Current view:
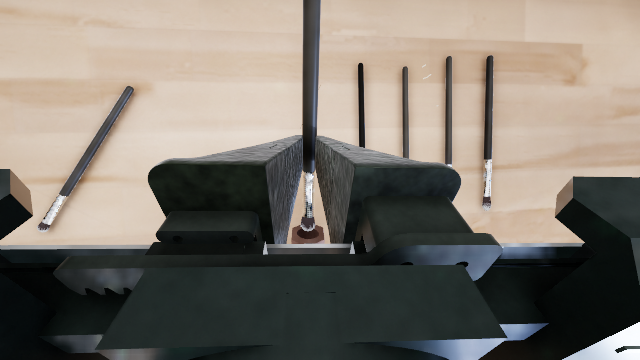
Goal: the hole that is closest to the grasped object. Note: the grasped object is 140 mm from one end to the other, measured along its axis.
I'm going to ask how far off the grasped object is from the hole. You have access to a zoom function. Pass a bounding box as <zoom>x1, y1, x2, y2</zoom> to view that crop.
<zoom>270, 180, 370, 280</zoom>
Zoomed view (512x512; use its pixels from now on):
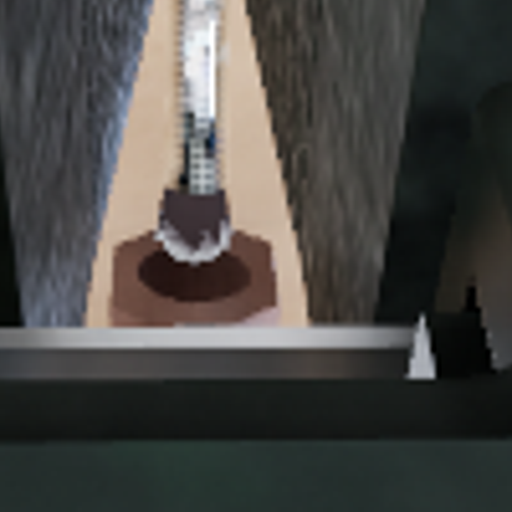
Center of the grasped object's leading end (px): (195, 259)
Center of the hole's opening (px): (194, 273)
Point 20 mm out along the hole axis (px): (195, 157)
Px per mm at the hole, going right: 7.1
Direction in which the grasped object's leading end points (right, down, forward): [-0.04, 0.81, 0.59]
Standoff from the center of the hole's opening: 2.0 mm
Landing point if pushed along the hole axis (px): (194, 270)
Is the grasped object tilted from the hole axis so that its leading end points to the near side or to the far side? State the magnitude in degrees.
9° to the far side
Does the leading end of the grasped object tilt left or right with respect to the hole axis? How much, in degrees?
0°
